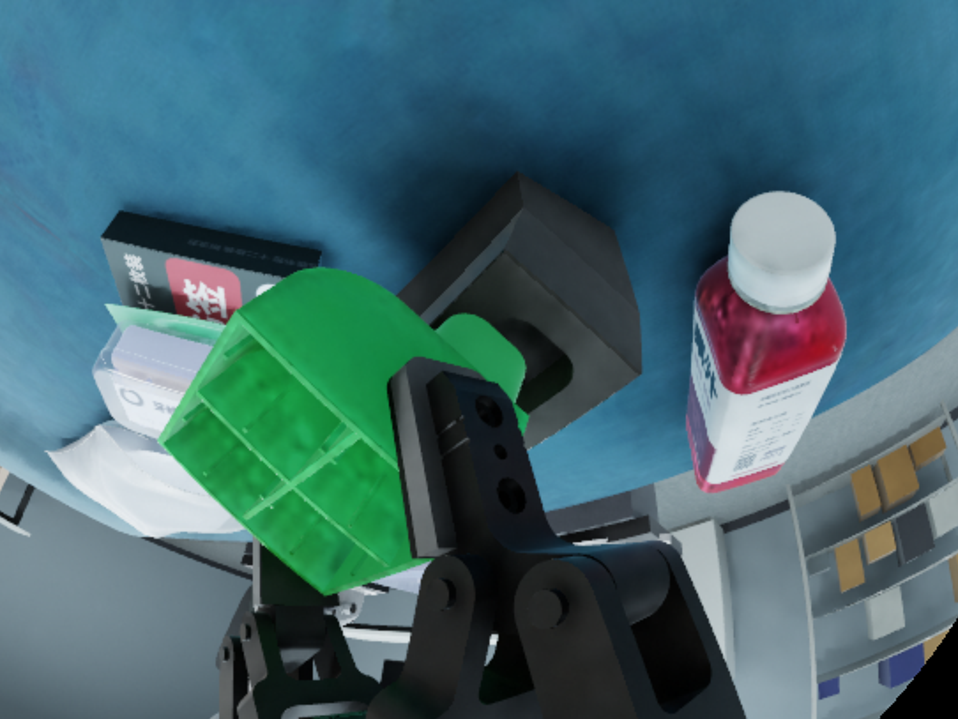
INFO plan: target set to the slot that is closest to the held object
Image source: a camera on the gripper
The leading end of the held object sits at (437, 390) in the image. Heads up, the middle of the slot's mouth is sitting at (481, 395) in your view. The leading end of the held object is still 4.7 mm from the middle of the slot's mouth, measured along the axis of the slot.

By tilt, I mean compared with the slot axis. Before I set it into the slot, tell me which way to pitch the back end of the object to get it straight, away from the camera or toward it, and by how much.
Away from the camera by 3°
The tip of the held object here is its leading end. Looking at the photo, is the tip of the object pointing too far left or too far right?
It's pointing too far right.
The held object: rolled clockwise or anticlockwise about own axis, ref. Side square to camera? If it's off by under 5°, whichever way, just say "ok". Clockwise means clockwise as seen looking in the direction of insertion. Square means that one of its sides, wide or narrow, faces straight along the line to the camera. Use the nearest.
clockwise
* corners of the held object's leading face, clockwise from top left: (353, 405), (465, 301), (538, 368), (413, 459)
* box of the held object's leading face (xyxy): [353, 301, 538, 459]
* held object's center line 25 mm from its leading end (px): (405, 442)
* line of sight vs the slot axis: 42°
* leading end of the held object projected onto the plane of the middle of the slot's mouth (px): (442, 381)
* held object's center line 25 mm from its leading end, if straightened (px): (405, 447)
